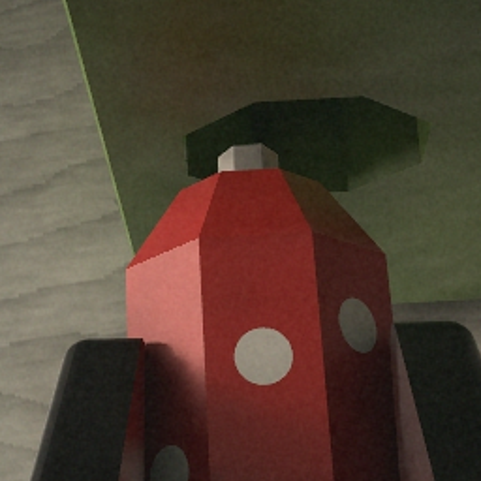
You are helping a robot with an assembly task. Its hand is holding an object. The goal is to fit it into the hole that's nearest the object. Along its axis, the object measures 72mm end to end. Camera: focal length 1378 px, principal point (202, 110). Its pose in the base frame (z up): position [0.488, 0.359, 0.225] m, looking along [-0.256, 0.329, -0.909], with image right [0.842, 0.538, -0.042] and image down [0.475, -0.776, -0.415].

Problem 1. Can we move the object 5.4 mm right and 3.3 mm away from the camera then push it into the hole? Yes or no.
Yes. It's already straight, so go ahead.
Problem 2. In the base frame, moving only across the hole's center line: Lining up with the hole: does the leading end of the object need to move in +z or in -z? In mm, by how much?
-z, 3.2 mm
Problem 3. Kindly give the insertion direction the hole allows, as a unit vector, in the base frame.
[-0.57, 0.82, 0.00]
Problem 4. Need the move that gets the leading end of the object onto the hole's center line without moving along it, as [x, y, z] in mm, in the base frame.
[4.5, 3.1, -3.2]
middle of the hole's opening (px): (305, 150)
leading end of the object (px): (247, 154)
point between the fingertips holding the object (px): (269, 433)
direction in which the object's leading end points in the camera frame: [-0.05, -0.90, 0.44]
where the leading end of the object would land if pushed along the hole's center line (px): (246, 140)
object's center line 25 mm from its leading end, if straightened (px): (263, 429)
